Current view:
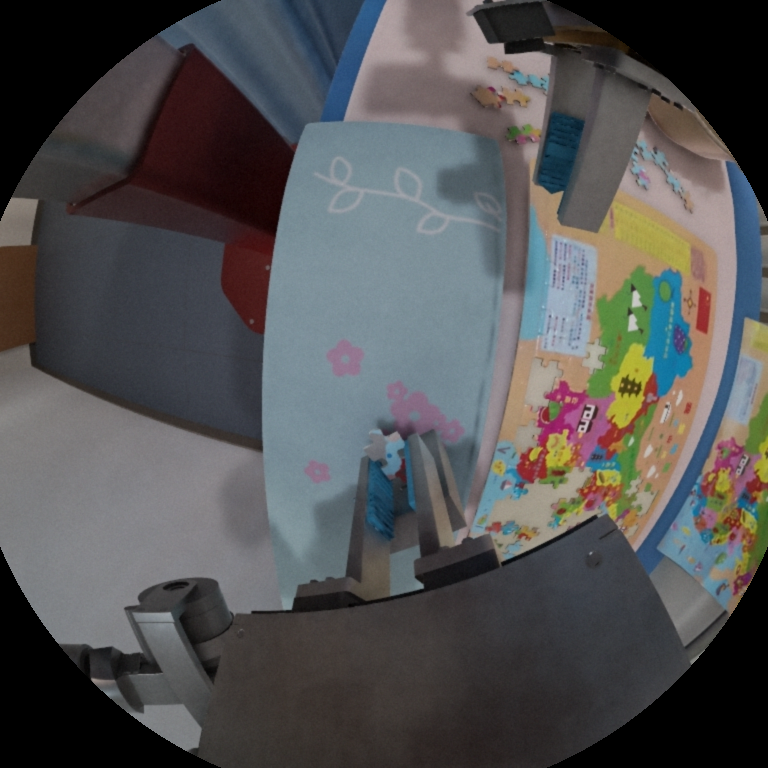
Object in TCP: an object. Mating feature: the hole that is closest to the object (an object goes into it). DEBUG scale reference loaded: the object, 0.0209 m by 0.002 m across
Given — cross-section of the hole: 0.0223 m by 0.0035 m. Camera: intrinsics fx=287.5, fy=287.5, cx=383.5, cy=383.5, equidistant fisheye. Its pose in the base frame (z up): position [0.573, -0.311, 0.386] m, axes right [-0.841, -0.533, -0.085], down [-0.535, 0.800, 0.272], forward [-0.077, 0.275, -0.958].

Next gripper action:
Swing the object's rear end 3 deg right and 8 deg away from the camera, pivoting on its leading end. Move the object 3.6 mm right and 2.6 mm toward the camera. Then guide it straight in.
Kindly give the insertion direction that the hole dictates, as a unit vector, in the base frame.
[-0.88, 0.48, 0.00]
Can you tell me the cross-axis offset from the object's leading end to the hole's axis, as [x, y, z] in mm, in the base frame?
[-2.0, -3.7, 1.4]
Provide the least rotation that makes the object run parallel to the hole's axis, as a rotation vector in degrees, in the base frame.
[4, 8, -1]
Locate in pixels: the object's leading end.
x=409, y=481
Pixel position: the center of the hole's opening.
x=417, y=481
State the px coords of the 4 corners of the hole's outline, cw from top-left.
x=400, y=486, x=434, y=472, x=434, y=475, x=400, y=490
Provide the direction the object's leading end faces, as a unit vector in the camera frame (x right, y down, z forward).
[0.51, 0.79, 0.34]
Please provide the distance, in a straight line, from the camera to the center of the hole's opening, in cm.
17.1 cm
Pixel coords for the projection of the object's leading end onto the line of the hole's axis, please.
x=416, y=479
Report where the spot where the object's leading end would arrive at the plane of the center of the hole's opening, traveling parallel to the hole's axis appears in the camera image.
x=410, y=482
